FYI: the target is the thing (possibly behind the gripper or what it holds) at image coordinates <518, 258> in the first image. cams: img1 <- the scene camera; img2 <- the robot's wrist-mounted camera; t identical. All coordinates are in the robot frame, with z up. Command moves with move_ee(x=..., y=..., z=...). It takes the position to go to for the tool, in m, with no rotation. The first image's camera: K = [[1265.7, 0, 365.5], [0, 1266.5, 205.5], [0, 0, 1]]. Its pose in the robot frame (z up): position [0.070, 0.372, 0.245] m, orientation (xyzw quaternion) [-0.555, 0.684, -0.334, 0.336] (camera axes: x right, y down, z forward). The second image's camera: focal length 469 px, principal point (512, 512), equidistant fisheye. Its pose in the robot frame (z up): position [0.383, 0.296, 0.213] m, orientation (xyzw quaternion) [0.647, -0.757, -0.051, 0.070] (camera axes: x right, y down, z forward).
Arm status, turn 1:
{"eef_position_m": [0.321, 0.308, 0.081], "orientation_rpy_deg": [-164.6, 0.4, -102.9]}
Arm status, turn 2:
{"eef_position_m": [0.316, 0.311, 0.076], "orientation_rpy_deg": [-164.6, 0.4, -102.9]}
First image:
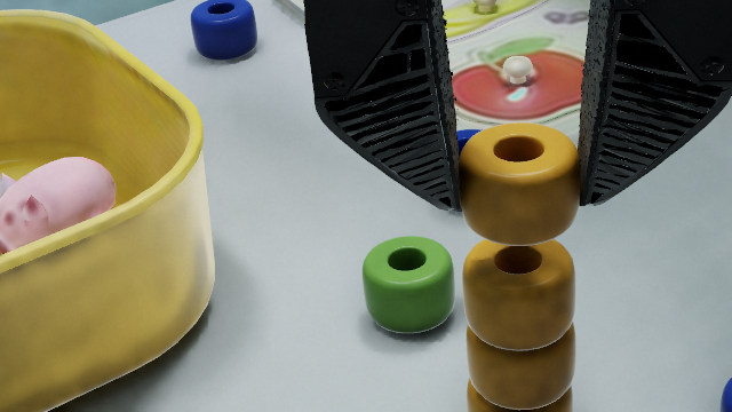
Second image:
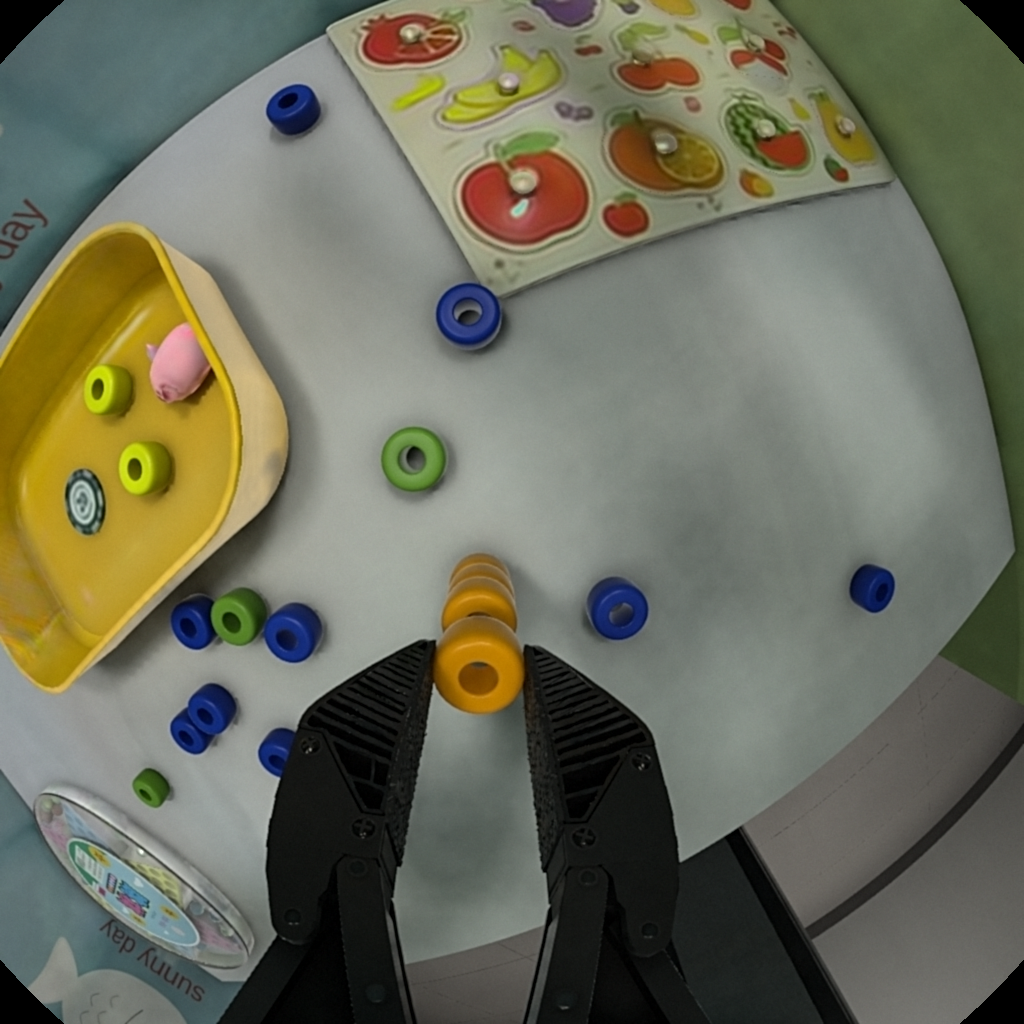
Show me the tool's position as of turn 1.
[0.321, 0.308, 0.081]
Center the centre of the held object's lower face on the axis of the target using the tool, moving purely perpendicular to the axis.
move_ee(x=0.319, y=0.311, z=0.076)
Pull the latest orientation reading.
[-164.6, 0.4, -102.9]
